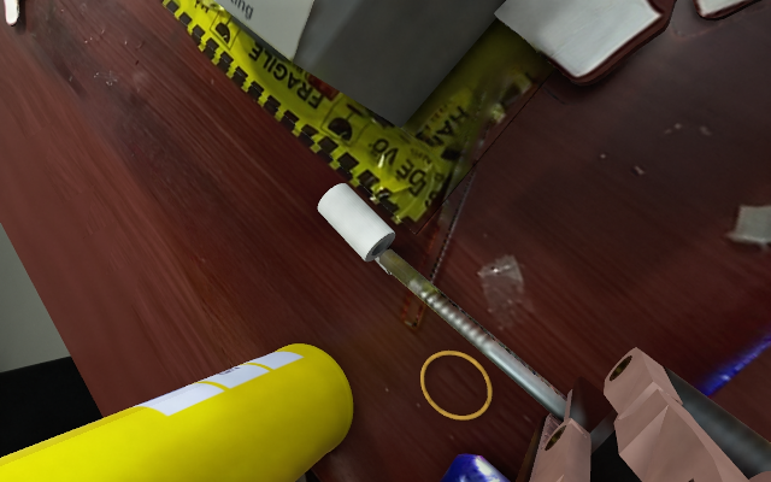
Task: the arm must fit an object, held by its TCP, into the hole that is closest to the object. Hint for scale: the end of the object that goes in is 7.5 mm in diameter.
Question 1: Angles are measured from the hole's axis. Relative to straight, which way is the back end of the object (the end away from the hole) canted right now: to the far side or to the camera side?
Camera side

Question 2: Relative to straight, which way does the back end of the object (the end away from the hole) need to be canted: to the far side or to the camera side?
Far side

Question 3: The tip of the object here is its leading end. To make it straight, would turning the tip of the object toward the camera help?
Yes

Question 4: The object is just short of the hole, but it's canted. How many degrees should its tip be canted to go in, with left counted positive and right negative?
-5°

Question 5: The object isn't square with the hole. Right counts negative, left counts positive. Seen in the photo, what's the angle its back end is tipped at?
-5°

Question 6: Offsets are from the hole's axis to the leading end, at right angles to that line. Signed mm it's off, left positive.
1.1 mm

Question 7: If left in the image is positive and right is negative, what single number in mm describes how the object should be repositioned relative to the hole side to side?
-1.1 mm

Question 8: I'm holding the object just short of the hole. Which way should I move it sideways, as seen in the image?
Right.
